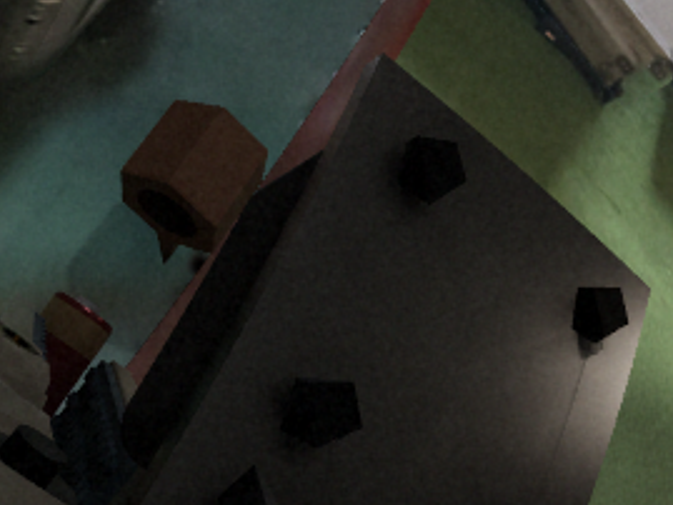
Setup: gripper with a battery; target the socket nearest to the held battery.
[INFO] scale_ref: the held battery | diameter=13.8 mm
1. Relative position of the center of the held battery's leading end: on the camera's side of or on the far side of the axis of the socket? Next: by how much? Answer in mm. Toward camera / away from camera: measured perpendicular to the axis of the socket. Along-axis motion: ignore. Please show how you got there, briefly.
Leading end at (90, 302), socket at (166, 213)
Gap along the axis ≈ 23.7 mm
Pushed straight in, it lands at (156, 214)
Its miss has a component of 6.8 px away from the camera
Scale that way ≈ 1.86 px/mm
Offset = 6.8 / 1.86 = 3.7 mm
So: 3.7 mm to the far side
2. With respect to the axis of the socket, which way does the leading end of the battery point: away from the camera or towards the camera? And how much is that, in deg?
10° towards
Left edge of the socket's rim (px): (137, 191)
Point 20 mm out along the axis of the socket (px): (109, 288)
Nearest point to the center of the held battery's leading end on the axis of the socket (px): (98, 303)
